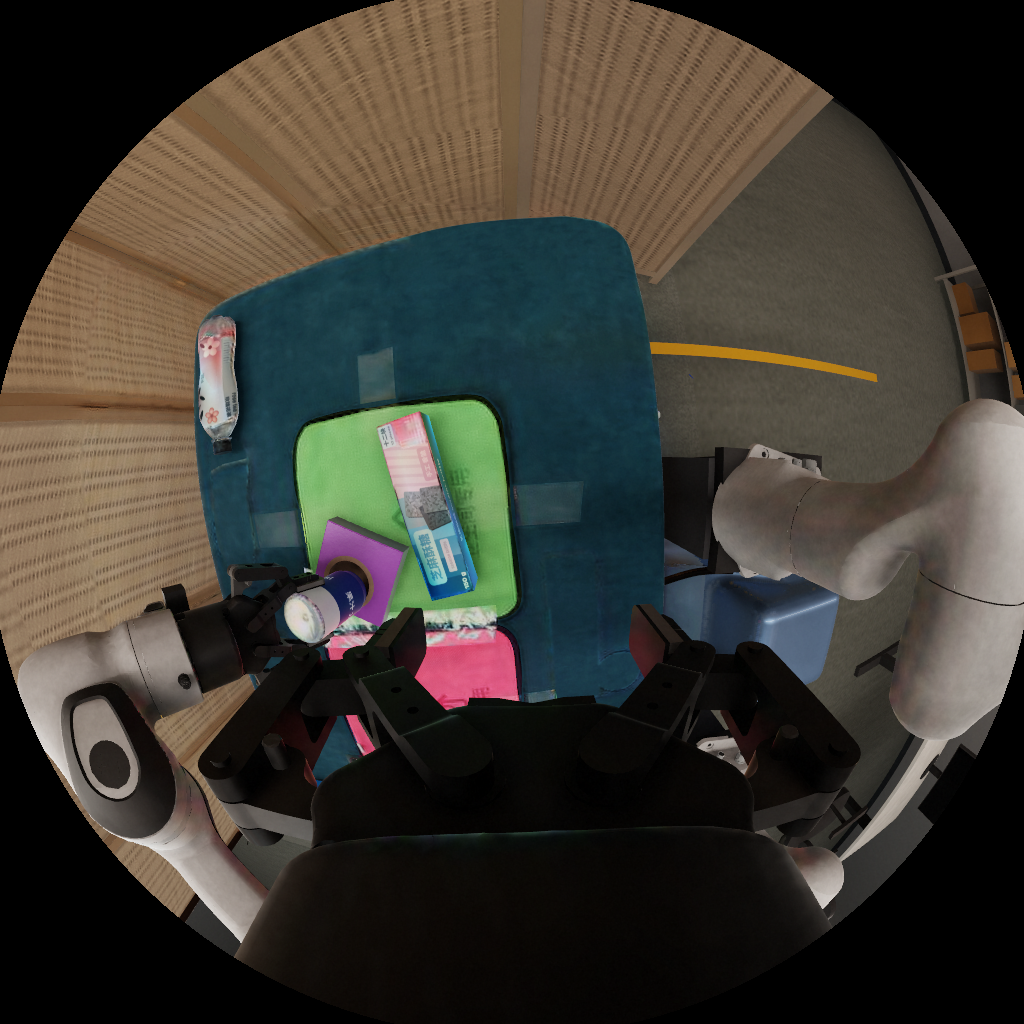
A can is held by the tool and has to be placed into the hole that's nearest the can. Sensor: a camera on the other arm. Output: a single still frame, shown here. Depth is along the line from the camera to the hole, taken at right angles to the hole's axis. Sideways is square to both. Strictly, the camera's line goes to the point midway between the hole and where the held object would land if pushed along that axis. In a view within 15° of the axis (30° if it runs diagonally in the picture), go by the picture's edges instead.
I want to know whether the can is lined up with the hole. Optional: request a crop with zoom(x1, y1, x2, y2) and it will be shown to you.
zoom(270, 550, 400, 680)
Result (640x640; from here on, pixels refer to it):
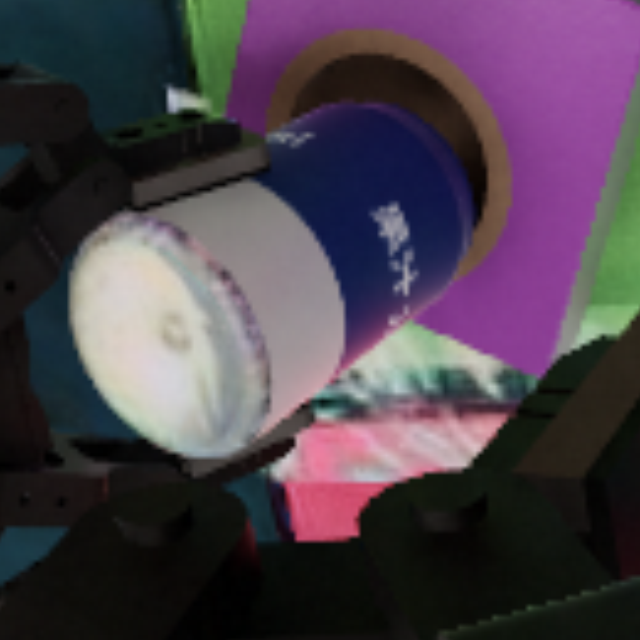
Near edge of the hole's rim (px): (458, 100)
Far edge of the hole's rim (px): (316, 220)
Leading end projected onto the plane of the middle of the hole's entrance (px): (408, 181)
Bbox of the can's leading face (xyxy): [315, 102, 474, 283]
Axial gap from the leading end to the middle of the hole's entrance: 10.0 mm
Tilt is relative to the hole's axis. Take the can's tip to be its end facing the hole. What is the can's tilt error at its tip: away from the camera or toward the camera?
The tip is off by 6° toward the camera.
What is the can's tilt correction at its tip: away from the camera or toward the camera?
The tip needs 6° away from the camera.
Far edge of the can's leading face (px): (339, 239)
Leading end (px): (392, 194)
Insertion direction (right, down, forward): [0.00, -0.15, 0.99]
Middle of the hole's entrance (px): (384, 162)
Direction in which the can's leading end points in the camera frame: [0.13, -0.15, 0.98]
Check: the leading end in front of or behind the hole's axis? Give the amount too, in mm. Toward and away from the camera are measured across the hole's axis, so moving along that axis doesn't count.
In front, 2.0 mm
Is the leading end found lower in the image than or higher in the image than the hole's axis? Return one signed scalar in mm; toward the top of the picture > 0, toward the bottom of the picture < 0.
-7.6
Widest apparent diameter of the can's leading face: 193 px
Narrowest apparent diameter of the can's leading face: 144 px
